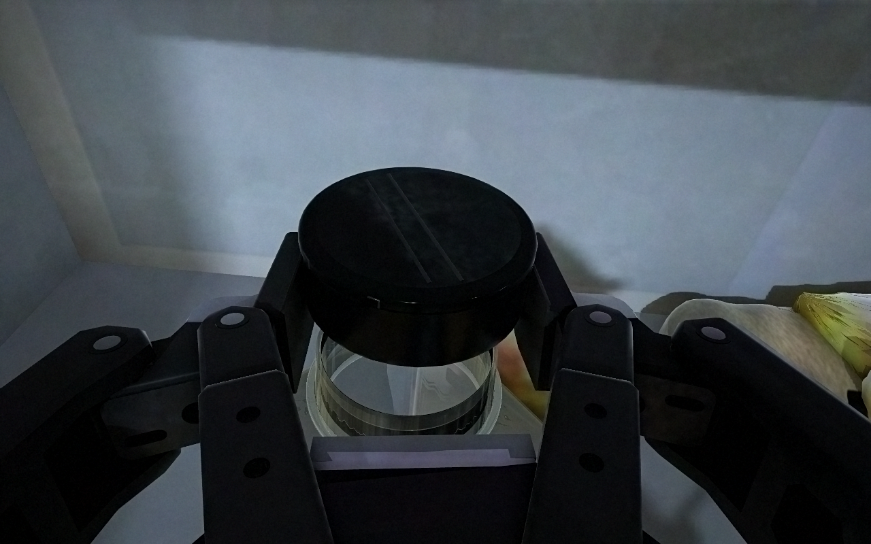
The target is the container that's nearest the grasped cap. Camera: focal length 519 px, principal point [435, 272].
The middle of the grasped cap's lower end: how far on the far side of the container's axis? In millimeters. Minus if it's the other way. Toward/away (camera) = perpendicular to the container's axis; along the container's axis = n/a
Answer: 4.2

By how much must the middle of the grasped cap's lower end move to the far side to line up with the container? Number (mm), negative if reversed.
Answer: -4.2
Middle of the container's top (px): [408, 343]
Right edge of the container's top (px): [499, 349]
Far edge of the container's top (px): [412, 283]
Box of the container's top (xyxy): [315, 284, 499, 420]
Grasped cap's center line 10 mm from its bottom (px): [417, 253]
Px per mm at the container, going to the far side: 2.8
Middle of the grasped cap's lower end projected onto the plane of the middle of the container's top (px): [412, 332]
